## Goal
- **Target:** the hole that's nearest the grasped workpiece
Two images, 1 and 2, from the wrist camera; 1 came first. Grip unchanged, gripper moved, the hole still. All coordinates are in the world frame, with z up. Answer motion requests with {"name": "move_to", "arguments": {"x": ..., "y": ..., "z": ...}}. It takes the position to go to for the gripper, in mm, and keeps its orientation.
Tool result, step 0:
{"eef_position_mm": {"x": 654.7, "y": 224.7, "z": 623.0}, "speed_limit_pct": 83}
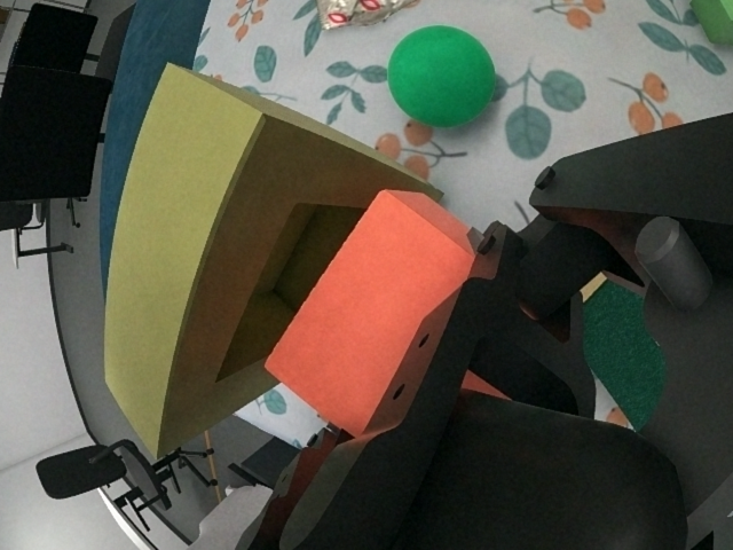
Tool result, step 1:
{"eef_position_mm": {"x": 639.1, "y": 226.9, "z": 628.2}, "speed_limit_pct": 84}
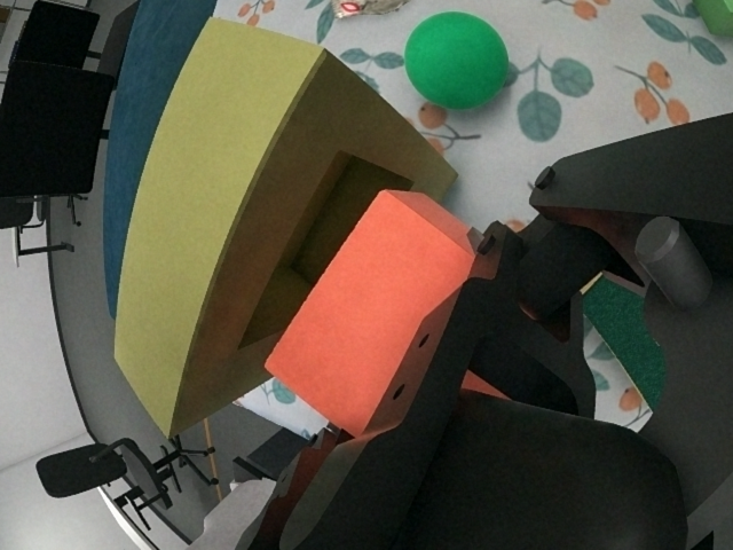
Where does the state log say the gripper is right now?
{"x": 639.1, "y": 226.9, "z": 628.2}

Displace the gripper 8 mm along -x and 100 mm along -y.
{"name": "move_to", "arguments": {"x": 631.1, "y": 126.9, "z": 628.2}}
